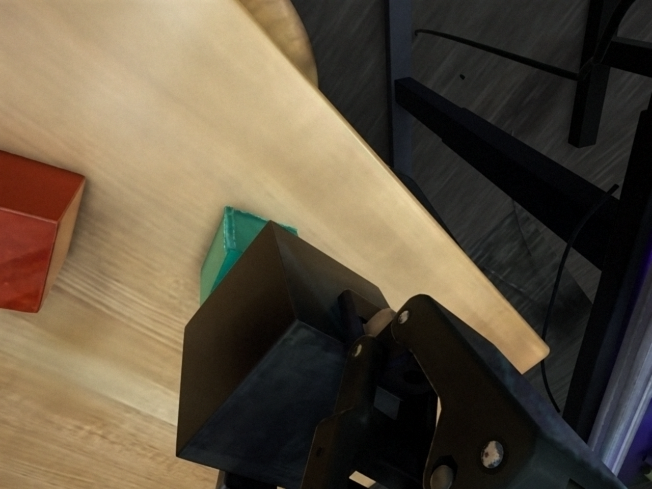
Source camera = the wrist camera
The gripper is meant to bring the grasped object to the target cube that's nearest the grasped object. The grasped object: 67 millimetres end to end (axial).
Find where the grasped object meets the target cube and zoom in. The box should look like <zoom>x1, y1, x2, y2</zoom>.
<zoom>100, 150, 410, 460</zoom>
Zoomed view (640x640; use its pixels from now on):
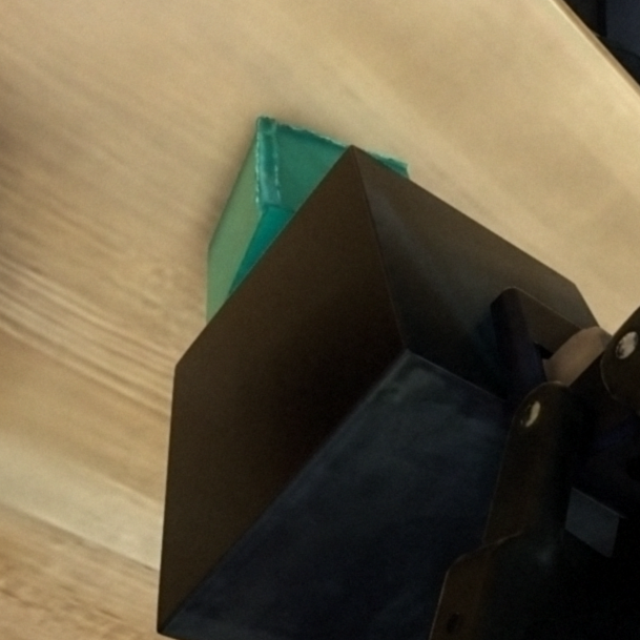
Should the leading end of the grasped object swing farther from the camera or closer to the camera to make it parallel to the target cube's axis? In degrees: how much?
closer, 1.4 degrees
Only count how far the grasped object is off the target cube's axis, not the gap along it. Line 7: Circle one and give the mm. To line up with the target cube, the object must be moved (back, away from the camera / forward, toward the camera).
Back, away from the camera, 5.5 mm
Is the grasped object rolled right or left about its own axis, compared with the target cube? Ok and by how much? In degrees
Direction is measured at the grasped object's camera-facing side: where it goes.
right, 13.7 degrees
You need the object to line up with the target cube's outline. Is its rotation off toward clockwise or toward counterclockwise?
It's off toward clockwise.
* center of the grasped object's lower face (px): [381, 322]
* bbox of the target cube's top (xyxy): [198, 201, 438, 384]
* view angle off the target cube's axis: 36.9 degrees
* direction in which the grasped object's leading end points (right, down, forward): [-0.22, -0.48, 0.85]
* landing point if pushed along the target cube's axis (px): [369, 271]
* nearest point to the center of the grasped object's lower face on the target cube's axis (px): [326, 353]
